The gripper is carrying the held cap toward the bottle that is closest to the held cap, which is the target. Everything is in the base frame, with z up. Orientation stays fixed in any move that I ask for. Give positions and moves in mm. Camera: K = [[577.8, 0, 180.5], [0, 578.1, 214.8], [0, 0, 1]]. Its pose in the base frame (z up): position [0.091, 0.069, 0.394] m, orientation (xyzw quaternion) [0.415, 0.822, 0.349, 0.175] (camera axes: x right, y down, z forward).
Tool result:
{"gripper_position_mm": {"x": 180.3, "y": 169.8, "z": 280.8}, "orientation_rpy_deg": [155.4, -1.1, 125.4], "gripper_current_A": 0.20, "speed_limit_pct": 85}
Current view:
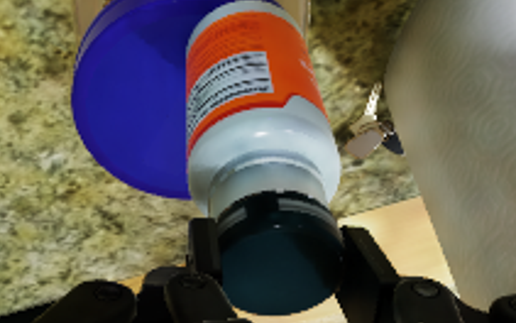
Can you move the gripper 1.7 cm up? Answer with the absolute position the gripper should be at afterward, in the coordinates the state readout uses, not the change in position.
{"x": 180.3, "y": 169.8, "z": 297.8}
